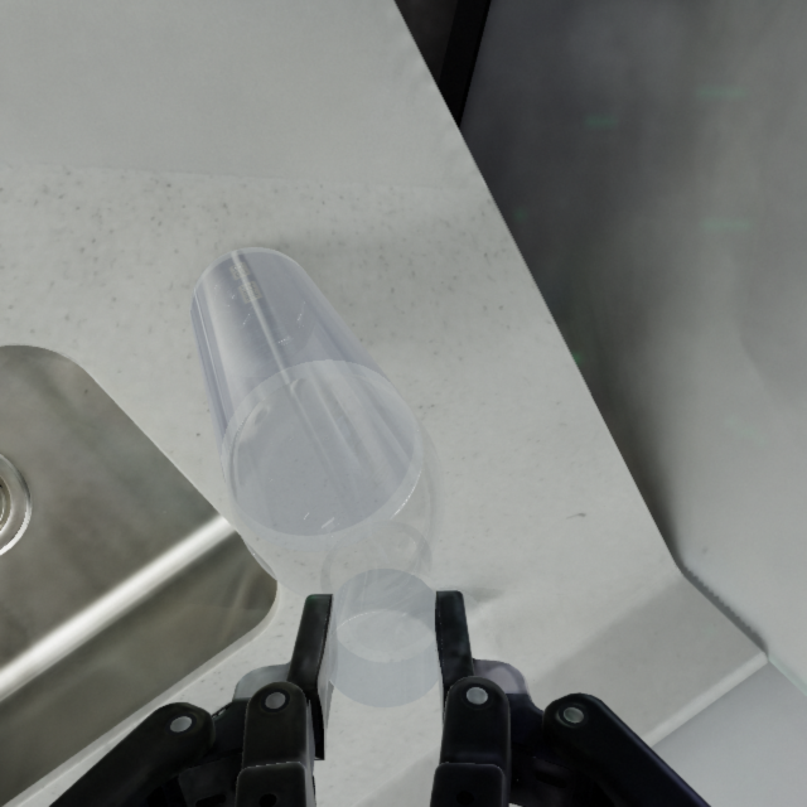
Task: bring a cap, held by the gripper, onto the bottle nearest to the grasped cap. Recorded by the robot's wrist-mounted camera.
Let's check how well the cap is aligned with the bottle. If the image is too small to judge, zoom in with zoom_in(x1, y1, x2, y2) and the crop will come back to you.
zoom_in(250, 470, 470, 690)
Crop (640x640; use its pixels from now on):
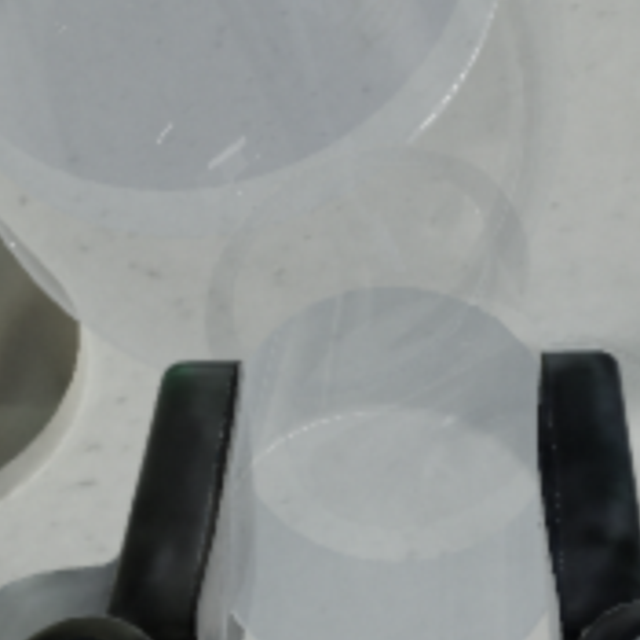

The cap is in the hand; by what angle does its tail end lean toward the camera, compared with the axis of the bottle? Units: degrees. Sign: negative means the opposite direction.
10

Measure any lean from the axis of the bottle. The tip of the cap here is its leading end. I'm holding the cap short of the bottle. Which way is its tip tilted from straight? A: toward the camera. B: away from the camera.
B

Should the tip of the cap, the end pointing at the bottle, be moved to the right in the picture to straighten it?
No

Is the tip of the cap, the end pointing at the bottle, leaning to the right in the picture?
Yes
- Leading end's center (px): (394, 427)
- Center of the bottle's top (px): (373, 301)
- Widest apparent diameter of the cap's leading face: 325 px
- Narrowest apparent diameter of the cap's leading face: 273 px
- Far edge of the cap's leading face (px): (444, 555)
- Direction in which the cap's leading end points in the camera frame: [0.02, -0.35, 0.94]
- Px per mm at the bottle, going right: 10.3
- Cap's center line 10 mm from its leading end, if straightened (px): (426, 500)
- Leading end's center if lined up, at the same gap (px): (424, 410)
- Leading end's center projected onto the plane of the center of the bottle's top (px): (345, 316)
